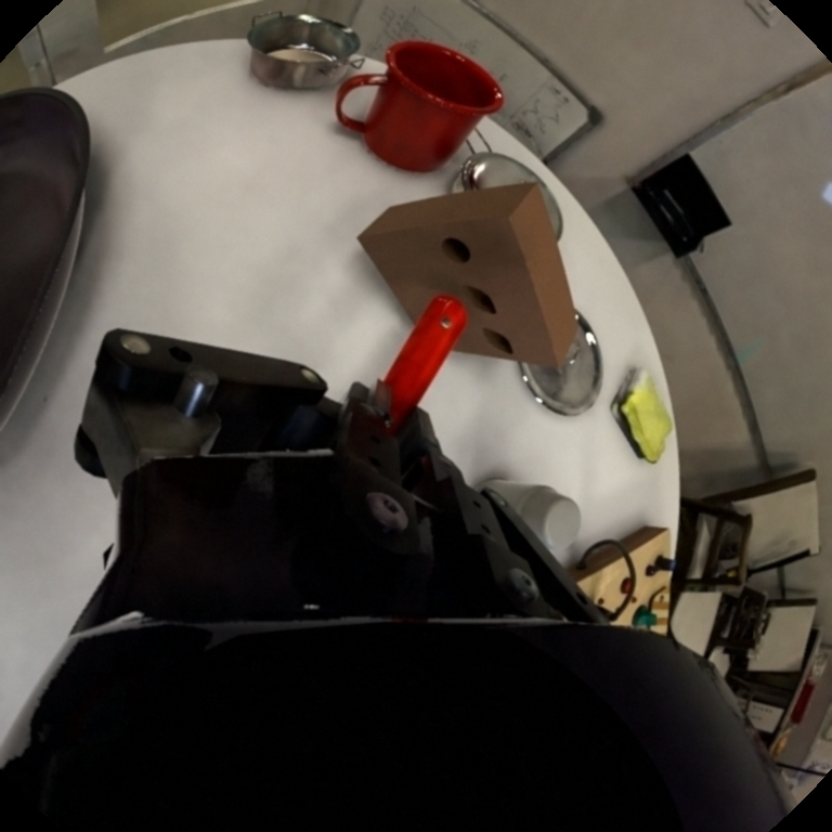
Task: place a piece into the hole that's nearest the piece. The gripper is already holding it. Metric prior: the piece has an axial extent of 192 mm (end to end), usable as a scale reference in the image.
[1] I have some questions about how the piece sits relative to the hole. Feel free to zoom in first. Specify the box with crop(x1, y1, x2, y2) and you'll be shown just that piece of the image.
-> crop(370, 240, 540, 410)
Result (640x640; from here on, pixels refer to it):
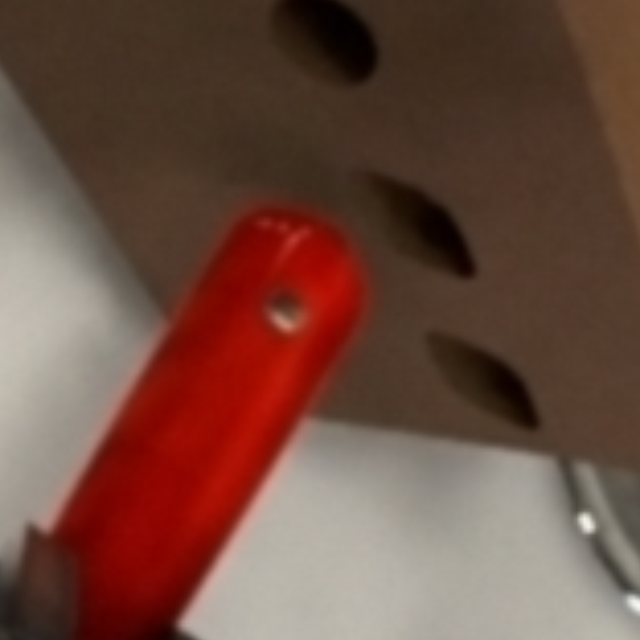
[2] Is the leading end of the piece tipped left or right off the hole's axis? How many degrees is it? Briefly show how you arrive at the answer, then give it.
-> Leading end at x=323, y=228
50 mm back along its center line: x=125, y=556
If it were straight, that would be at x=101, y=538
The difference has a component of 29.7 px right
At about 9.23 px/mm, that's 29.7 / 9.23 = 3.2 mm
Its back end leans asin(3.2 / 50) = 4° that way, so its leading end points left
Answer: Left, 4 degrees
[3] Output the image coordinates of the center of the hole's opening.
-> x=412, y=223
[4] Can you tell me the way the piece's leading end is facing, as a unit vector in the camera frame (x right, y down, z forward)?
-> [0.47, -0.83, 0.28]
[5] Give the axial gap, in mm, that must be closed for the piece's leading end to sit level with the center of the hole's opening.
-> 9.7 mm
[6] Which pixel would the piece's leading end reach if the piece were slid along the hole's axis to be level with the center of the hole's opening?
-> x=360, y=178
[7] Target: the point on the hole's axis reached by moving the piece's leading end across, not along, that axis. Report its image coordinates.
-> x=377, y=274
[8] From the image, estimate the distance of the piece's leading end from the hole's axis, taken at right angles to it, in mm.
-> 8.8 mm
